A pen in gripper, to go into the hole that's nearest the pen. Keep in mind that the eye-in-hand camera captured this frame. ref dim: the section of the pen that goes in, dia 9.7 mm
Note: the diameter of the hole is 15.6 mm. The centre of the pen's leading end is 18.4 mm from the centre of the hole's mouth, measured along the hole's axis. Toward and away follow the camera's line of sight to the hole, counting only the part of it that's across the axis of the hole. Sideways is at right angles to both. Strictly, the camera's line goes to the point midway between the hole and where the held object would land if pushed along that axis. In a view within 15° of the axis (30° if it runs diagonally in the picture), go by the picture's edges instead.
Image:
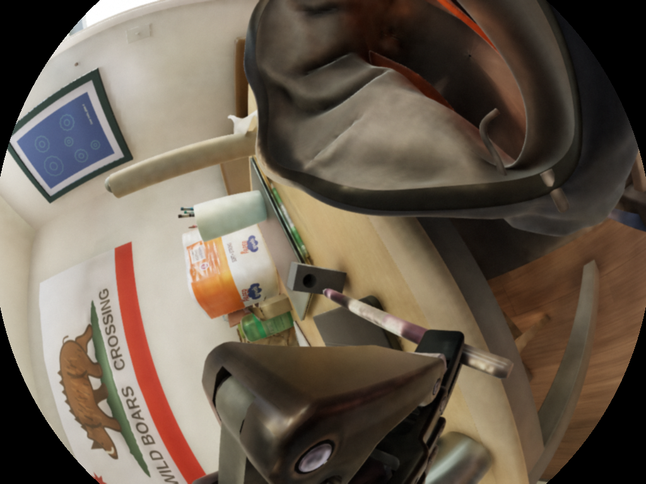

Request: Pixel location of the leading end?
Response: (323, 290)

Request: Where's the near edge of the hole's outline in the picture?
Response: (303, 277)

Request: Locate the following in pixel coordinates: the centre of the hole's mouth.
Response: (309, 280)

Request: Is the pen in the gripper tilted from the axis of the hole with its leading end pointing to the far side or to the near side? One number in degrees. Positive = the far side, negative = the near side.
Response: -1.1

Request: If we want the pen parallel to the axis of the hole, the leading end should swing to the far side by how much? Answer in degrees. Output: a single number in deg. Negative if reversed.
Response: 1.1

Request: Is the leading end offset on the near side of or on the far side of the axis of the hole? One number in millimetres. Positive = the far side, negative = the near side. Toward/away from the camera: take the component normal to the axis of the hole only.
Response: 10

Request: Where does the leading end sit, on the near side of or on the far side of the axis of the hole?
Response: far side

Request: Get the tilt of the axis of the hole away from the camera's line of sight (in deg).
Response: 23.6°

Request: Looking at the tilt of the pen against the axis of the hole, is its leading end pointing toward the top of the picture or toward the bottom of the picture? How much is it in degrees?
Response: down, 1.5°

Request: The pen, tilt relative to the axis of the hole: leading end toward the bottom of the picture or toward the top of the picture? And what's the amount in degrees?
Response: down, 1.5°

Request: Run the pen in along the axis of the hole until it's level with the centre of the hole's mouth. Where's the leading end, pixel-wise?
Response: (316, 286)

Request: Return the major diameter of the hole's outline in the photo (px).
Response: 14 px

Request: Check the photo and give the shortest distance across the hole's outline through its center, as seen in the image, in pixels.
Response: 13 px

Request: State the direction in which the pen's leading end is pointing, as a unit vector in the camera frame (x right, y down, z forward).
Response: [-0.43, -0.03, 0.90]
